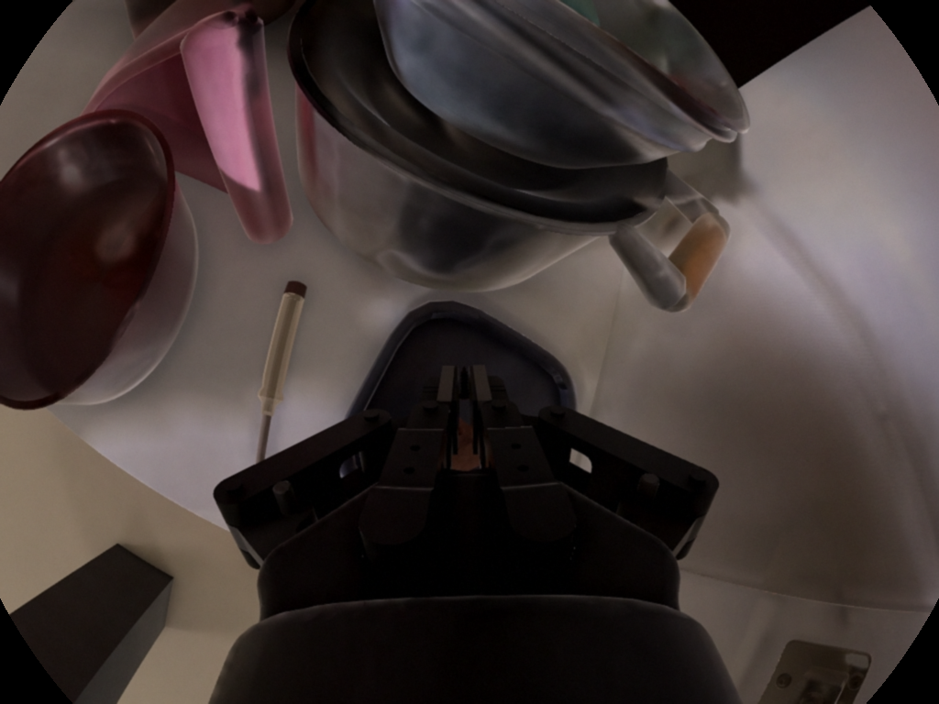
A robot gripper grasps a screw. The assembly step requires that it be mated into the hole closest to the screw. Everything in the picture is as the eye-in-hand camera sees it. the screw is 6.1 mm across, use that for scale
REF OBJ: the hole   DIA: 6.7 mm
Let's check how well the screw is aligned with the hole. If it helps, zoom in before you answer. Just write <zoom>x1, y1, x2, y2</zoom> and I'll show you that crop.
<zoom>410, 350, 520, 460</zoom>
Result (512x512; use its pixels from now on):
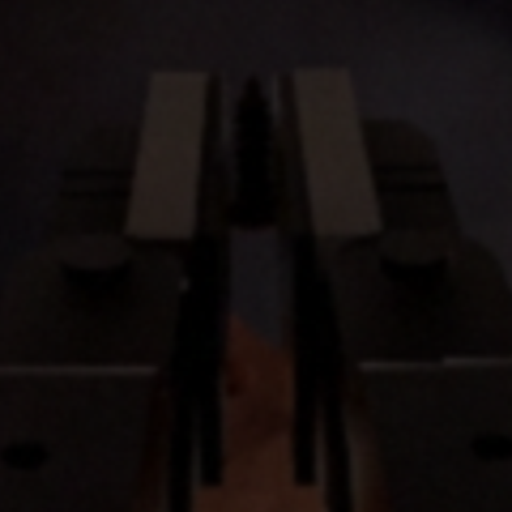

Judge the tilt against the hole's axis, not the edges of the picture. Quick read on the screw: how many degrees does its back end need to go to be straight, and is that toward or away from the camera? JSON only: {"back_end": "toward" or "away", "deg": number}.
{"back_end": "toward", "deg": 15}

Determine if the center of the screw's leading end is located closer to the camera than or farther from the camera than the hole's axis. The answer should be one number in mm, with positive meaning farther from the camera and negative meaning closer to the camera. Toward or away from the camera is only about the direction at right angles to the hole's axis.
2.7

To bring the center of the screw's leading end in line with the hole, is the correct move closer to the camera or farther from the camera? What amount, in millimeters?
2.7 mm closer

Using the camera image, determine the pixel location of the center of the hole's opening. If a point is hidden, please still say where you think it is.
(222, 376)

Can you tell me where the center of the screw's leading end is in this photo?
(254, 226)

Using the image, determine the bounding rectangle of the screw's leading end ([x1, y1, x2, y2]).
[222, 217, 286, 235]

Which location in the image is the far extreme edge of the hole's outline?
(222, 356)

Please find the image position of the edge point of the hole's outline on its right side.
(257, 376)

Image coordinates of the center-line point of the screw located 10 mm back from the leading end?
(253, 123)

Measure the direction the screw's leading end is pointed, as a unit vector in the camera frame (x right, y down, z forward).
[0.01, 0.99, 0.15]

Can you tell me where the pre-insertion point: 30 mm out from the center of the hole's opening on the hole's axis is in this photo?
(219, 105)

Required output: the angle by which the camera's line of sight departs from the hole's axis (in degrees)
54

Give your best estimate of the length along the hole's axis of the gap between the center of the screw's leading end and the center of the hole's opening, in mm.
15.7

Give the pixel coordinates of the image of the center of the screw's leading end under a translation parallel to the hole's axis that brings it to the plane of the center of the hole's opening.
(254, 360)

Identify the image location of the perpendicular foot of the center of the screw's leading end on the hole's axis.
(220, 241)
